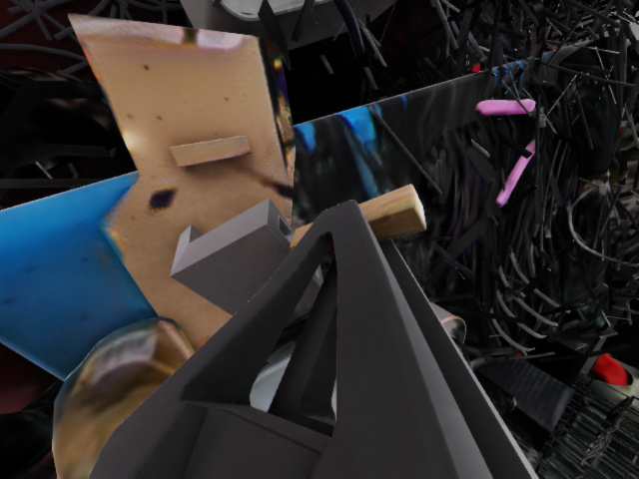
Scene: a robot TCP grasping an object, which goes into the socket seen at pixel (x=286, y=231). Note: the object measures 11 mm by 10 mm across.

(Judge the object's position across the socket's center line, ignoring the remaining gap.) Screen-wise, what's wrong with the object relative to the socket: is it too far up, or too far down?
It's too far down on the screen.

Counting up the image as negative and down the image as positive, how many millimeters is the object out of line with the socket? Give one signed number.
+8.6 mm

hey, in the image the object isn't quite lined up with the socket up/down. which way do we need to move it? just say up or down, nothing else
up

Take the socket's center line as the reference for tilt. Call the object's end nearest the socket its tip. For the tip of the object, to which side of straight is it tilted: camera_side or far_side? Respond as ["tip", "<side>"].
["tip", "far_side"]

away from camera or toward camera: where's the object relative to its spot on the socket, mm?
toward camera, 8.9 mm

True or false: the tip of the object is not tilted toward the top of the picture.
False
